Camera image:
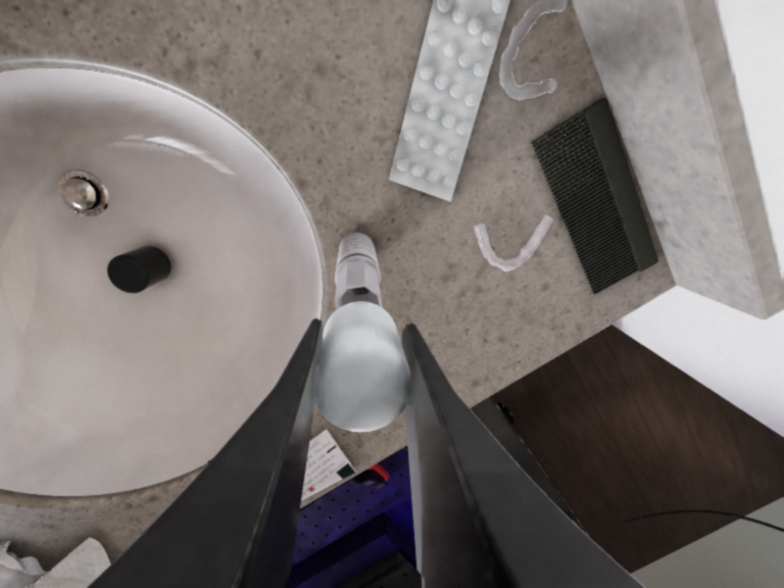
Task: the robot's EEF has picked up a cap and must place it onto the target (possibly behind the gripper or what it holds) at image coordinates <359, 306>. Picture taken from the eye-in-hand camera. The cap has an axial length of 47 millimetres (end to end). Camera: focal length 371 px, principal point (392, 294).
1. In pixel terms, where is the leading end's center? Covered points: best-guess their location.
(360, 334)
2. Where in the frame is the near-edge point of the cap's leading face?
(359, 300)
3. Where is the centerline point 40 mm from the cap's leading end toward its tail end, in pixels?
(362, 380)
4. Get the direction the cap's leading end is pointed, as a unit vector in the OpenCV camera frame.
[-0.10, -0.25, 0.96]
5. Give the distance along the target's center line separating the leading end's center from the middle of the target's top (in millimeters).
32.2 mm
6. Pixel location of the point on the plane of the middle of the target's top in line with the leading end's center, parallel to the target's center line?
(359, 305)
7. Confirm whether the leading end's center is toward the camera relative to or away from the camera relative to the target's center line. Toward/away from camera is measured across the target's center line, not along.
toward
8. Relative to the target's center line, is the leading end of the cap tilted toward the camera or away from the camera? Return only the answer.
away
